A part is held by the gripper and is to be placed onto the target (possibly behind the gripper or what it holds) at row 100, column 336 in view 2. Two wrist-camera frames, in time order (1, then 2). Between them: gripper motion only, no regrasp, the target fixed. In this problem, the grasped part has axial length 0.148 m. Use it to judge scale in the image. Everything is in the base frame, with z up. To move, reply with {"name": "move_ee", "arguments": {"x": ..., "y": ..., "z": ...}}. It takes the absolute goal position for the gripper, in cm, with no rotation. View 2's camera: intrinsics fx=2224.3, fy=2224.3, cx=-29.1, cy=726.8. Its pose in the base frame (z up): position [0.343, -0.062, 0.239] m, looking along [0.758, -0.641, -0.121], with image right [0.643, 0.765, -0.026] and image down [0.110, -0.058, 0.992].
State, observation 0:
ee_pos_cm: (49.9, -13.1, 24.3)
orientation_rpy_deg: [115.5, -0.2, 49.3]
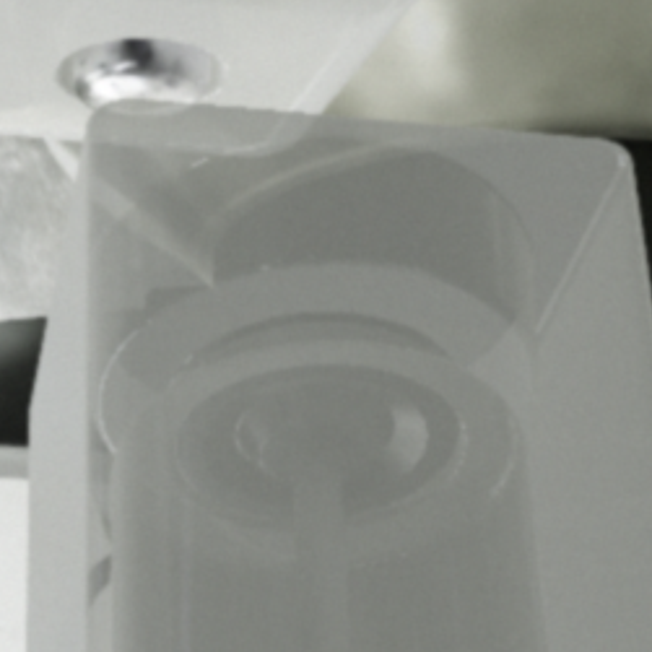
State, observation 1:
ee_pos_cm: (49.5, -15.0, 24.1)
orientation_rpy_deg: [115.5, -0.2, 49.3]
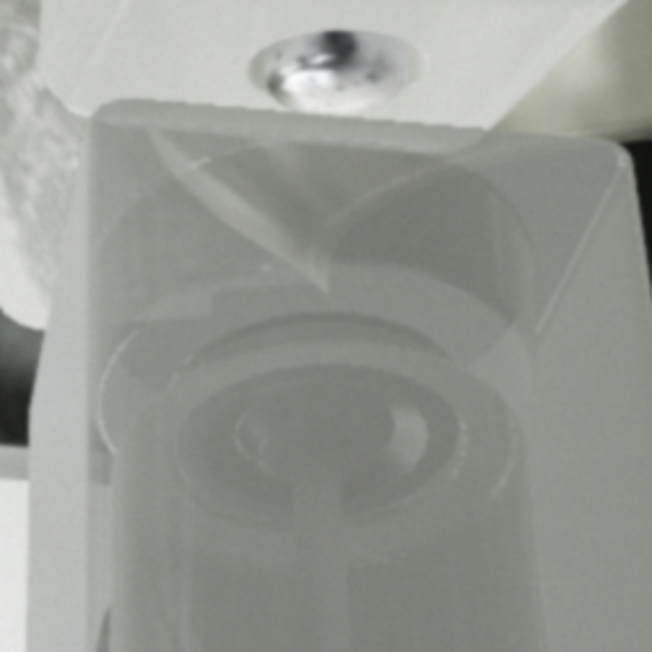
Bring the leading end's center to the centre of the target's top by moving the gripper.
{"name": "move_ee", "arguments": {"x": 49.1, "y": -14.4, "z": 22.5}}

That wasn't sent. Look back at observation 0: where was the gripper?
(49.9, -13.1, 24.3)
